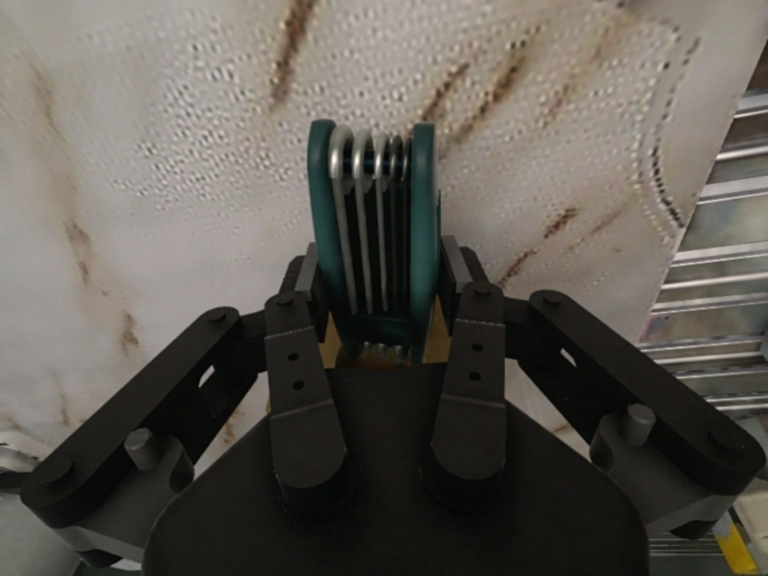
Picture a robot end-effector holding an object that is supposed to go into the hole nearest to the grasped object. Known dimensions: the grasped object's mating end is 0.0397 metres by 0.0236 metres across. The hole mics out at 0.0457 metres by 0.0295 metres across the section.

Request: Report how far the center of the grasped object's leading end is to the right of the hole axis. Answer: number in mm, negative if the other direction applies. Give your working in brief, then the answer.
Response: Leading end at (387, 352), hole at (379, 367)
Gap along the axis ≈ 11.9 mm
Pushed straight in, it lands at (388, 366)
Its miss has a component of 8.7 px right
Scale that way ≈ 1.99 px/mm
Offset = 8.7 / 1.99 = 4.4 mm
=> 4.4
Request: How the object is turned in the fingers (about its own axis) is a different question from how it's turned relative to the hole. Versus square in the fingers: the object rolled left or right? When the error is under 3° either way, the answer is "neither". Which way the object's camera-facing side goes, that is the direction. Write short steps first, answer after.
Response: Across its leading end, its midline runs from (352, 348) to (423, 357)
Square in the fingers, that would run from (351, 354) to (423, 351)
So it's rolled about 12° left
=> Left
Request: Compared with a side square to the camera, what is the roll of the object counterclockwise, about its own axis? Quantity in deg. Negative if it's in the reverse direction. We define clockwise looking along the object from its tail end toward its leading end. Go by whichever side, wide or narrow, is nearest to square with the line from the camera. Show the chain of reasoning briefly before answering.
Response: Across its leading end, its midline runs from (352, 348) to (423, 357)
Square to the camera, that would run from (351, 355) to (423, 350)
So it's rolled about 13° clockwise
=> -13
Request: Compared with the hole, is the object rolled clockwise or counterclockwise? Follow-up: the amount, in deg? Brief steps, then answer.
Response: Across its leading end, its midline runs from (352, 348) to (423, 357)
Matched to the hole, that would run from (351, 352) to (423, 353)
So it's rolled about 8° clockwise
=> Clockwise, 8°
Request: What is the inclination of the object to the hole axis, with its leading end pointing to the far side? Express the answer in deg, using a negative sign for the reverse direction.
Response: 1
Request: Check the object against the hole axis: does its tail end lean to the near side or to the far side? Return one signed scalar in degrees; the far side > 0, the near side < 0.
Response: -1
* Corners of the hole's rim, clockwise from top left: (338, 343), (424, 343), (426, 394), (330, 394)
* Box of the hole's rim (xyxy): [330, 343, 426, 394]
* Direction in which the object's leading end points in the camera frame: [0.04, 0.69, 0.73]
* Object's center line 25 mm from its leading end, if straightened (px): (384, 319)
